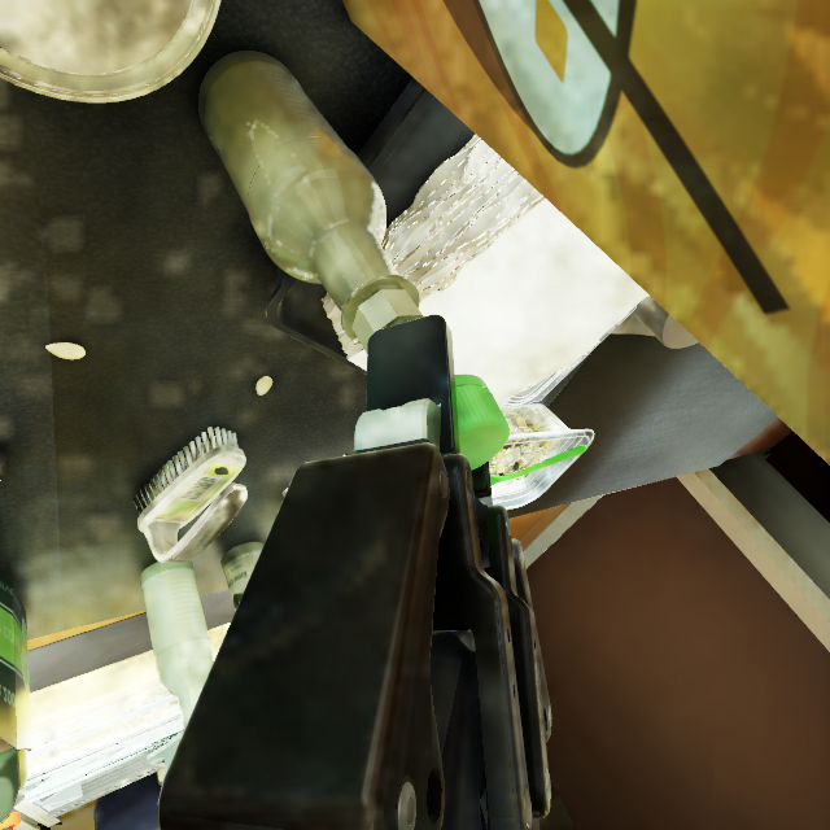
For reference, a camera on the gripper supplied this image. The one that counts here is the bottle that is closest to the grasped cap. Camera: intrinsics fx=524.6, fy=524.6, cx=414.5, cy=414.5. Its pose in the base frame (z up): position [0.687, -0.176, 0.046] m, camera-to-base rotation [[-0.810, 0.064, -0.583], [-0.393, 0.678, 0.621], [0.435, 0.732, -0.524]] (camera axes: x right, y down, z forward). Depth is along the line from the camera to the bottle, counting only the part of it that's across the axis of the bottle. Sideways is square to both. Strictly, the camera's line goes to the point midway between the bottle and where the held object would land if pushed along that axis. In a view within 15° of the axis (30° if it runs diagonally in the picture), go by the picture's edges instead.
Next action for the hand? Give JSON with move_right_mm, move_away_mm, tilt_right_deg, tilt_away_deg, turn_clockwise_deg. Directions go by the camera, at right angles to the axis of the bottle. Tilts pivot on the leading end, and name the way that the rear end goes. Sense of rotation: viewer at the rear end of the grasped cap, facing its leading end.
{"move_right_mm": -0.3, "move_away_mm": -0.9, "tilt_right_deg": 6, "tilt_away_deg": 0, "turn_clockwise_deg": 0}
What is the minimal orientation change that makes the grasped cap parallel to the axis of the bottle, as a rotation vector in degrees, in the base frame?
[4, -4, 0]
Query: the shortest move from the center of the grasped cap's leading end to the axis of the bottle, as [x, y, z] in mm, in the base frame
[0.9, -0.4, 0.0]
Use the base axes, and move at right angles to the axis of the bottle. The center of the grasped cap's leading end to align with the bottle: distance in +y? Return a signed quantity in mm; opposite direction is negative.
-0.4
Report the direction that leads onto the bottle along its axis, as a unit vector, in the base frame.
[0.00, 0.00, -1.00]
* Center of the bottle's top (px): [400, 341]
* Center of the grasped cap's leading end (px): [442, 405]
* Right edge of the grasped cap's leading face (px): [485, 383]
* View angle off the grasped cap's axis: 60°
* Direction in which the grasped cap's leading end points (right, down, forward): [-0.35, -0.78, 0.51]
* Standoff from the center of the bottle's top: 25.8 mm
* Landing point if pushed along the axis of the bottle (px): [402, 343]
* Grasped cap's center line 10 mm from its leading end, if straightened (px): [460, 433]
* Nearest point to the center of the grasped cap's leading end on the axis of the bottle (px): [440, 404]
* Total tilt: 6°
